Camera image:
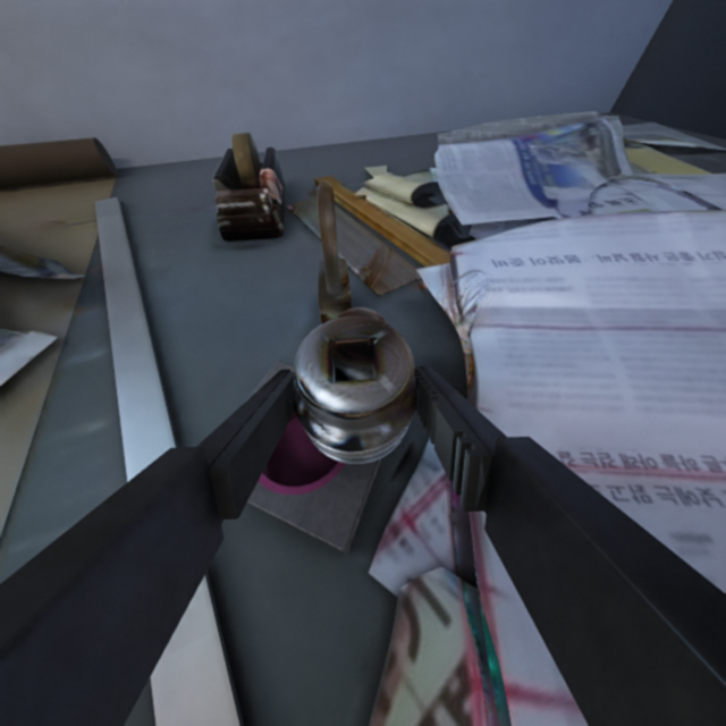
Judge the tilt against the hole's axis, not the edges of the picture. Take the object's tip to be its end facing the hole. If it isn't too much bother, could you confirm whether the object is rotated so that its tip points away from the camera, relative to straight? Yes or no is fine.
Yes
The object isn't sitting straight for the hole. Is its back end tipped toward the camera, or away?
Toward
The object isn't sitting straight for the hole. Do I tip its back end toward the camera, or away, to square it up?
Away
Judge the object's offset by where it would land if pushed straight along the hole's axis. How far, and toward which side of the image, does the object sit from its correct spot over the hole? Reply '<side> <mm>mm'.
right 26.6mm
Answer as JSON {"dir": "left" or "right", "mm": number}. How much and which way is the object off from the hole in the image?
{"dir": "right", "mm": 26.6}
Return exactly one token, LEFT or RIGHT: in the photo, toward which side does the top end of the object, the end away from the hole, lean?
LEFT
